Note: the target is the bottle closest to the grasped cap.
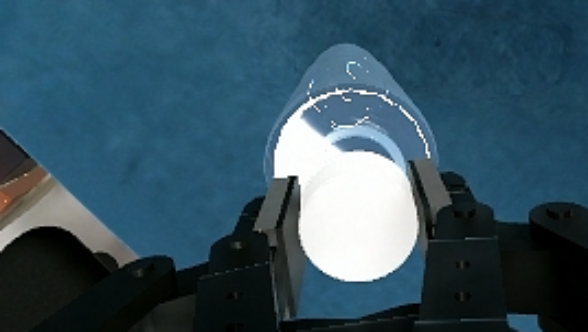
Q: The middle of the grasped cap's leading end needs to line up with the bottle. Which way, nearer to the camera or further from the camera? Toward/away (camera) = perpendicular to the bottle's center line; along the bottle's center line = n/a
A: nearer
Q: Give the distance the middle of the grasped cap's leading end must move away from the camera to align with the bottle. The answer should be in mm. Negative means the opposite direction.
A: -3
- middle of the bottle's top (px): (356, 177)
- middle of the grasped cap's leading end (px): (357, 204)
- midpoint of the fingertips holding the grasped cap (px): (357, 209)
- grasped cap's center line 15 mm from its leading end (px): (359, 230)
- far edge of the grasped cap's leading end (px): (360, 256)
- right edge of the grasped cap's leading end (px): (414, 200)
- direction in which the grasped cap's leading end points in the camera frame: [-0.06, -0.23, 0.97]
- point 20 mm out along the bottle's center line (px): (357, 197)
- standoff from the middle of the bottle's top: 16 mm
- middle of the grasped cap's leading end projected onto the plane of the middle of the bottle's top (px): (356, 187)
